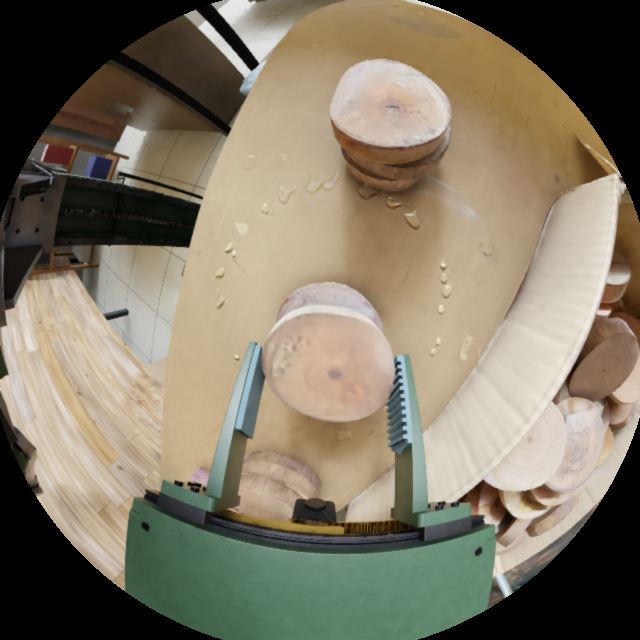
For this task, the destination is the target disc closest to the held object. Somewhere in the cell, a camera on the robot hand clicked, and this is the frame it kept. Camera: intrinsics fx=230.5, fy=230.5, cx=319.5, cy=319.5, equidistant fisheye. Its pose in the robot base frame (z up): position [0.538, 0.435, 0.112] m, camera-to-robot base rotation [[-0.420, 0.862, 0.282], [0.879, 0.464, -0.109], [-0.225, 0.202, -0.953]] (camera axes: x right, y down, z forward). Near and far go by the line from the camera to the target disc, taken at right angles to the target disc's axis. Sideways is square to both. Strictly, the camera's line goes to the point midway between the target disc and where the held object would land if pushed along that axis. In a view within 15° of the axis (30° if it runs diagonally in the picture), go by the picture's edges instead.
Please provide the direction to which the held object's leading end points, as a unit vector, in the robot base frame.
[0.06, -0.14, -0.99]
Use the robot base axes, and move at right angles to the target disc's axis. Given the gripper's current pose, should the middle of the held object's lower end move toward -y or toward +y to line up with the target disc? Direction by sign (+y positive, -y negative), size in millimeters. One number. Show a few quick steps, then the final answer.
Move to the right ≈ -7.4 mm, along [0.06, 1.00, 0.00]
Move further from the camera ≈ -8.0 mm, along [1.00, -0.06, 0.00]
y: -7.4 × 1.0 + -8.0 × -0.06 = -6.9 mm
Answer: -6.9
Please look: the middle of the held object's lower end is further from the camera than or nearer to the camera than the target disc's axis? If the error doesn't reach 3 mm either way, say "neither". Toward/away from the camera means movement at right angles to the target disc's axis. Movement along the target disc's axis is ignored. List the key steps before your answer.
Leading end at (327, 360), target disc at (327, 337)
Gap along the axis ≈ 11.8 mm
Pushed straight on, it lands at (331, 353)
Its miss has a component of 11.9 px further from the camera
Scale that way ≈ 1.49 px/mm
Offset = 11.9 / 1.49 = 8.0 mm
Answer: Further
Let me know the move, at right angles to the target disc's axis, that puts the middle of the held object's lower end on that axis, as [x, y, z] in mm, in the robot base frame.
[-8.4, -6.9, 0.0]
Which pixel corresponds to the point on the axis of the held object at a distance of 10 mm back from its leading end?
(327, 367)
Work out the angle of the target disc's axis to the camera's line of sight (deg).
20
